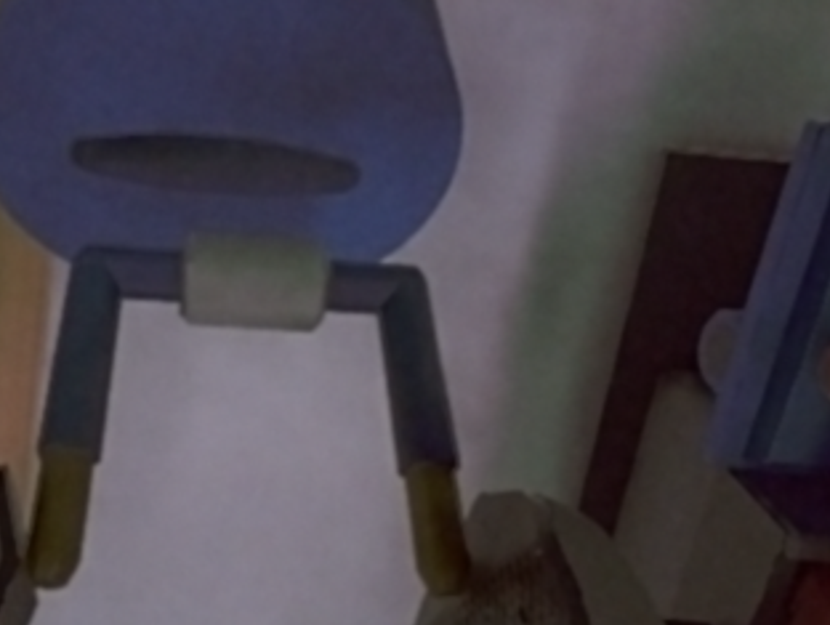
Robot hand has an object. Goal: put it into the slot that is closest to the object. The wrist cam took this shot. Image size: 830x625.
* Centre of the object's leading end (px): (252, 245)
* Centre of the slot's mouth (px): (216, 166)
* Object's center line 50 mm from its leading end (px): (253, 481)
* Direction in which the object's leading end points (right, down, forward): [-0.01, -0.79, 0.61]
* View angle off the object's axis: 50°
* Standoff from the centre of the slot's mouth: 35.7 mm
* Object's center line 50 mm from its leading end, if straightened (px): (250, 480)
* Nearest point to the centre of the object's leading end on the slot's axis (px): (210, 281)
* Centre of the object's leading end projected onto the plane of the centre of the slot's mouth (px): (253, 128)
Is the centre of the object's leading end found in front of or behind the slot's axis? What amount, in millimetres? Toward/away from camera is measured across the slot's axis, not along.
In front, 12.6 mm
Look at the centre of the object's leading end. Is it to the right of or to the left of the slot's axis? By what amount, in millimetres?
Right, 8.7 mm
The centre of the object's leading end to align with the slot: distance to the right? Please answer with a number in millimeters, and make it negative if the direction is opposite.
-8.7
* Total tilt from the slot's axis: 1°
